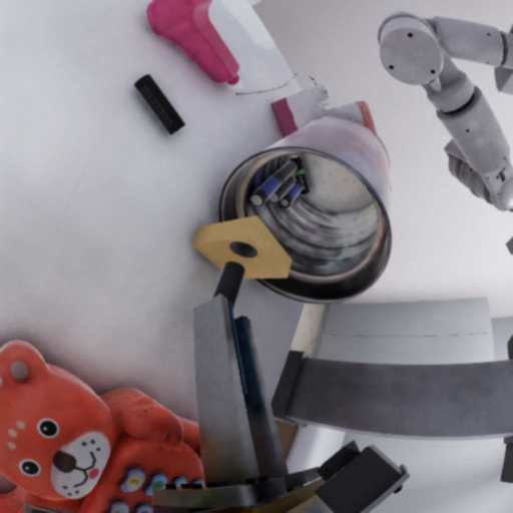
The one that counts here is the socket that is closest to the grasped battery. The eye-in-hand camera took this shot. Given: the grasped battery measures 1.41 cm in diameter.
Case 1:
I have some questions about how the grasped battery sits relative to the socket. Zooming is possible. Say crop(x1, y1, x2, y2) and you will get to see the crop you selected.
crop(180, 220, 290, 330)
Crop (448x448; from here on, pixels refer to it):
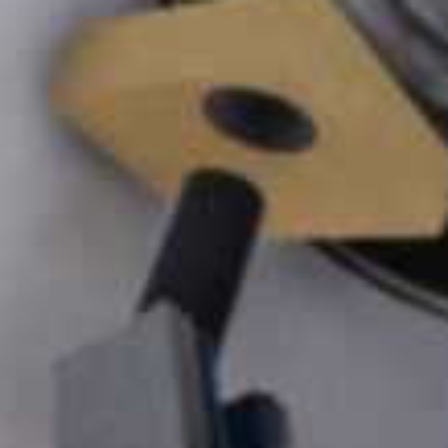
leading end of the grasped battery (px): (225, 187)
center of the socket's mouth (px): (259, 121)
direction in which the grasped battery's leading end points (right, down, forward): [0.23, -0.77, 0.59]
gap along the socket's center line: 9.1 mm
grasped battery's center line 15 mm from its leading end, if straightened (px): (197, 271)
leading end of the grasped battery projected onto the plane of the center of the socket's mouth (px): (242, 139)
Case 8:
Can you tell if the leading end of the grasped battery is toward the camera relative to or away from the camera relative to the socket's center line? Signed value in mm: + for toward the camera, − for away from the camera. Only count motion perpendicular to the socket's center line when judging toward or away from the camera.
-7.6
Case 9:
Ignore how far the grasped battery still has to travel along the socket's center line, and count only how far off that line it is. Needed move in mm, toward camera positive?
7.6 mm
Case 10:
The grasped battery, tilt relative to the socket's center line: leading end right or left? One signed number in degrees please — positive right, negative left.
0.0
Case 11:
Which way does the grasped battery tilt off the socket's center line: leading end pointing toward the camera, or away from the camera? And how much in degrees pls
8.4° away
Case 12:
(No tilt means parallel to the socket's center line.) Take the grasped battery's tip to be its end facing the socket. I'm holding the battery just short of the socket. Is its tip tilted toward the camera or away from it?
Away from the camera.
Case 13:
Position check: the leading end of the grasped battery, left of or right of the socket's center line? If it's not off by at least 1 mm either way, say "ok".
left
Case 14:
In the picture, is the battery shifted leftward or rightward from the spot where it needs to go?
It's shifted leftward.
